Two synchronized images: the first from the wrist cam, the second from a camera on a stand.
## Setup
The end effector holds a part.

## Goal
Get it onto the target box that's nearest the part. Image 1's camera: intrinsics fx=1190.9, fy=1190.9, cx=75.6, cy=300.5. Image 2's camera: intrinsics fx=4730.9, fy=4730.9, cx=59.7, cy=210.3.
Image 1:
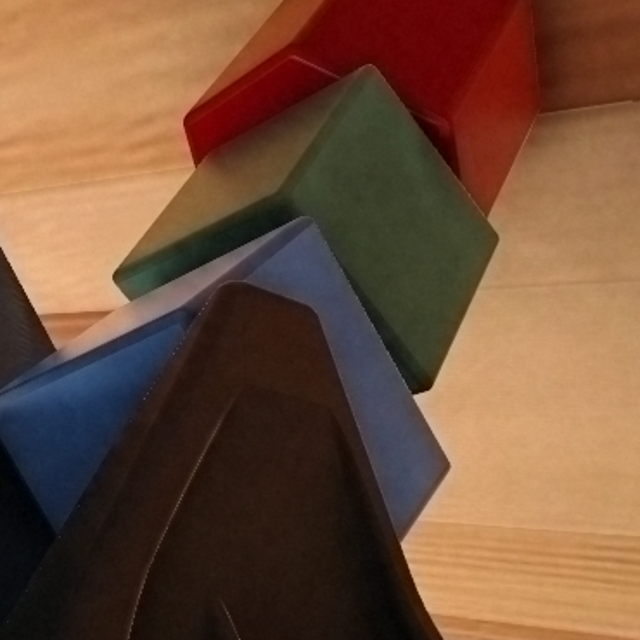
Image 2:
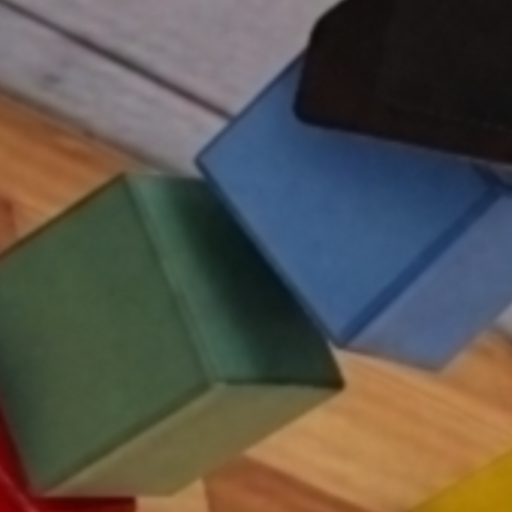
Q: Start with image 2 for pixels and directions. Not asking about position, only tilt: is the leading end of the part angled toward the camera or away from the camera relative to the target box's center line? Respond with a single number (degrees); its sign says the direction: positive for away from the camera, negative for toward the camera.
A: -12
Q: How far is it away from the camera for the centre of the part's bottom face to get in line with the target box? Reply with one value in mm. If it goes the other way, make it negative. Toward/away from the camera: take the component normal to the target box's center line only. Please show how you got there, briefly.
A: Image 2: leading end at (314, 269), target box at (239, 278)
Image 1: leading end at (276, 382), target box at (260, 333)
Let g be the gap along the axis, d the offset away from image 2's camera, and s the offset downward in image 2
s ≈ 3.8 mm
In image 2 it looks 8.0 mm out along the axis: 0.88 g + 0.48 d = 8.0
In image 1 it looks 3.7 mm out along the axis: 0.73 g - 0.68 d + 0.1 s = 3.7
Solving: g = 7.4 mm, d = 3.1 mm
=> -3.1
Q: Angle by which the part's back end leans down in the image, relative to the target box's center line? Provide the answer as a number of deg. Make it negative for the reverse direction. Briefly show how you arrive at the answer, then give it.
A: Leading end at (314, 269)
10 mm back along its center line: (373, 212)
If it were straight, that would be at (378, 229)
The difference has a component of 16.2 px up in the image
At about 8.52 px/mm, that's 16.2 / 8.52 = 1.9 mm
Its back end leans asin(1.9 / 10) = 11° that way, so its leading end points down in the image
=> -11
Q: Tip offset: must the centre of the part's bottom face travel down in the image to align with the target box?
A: No
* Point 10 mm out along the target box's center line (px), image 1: (225, 389)
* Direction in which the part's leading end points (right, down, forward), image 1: [0.54, -0.35, 0.76]
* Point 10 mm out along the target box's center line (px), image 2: (302, 238)
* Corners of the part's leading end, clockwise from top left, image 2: (186, 159), (296, 192), (439, 377), (333, 352)
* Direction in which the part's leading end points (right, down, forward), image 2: [-0.68, 0.67, 0.29]
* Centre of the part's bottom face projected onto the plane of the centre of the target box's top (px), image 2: (267, 299)
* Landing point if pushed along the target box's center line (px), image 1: (300, 340)
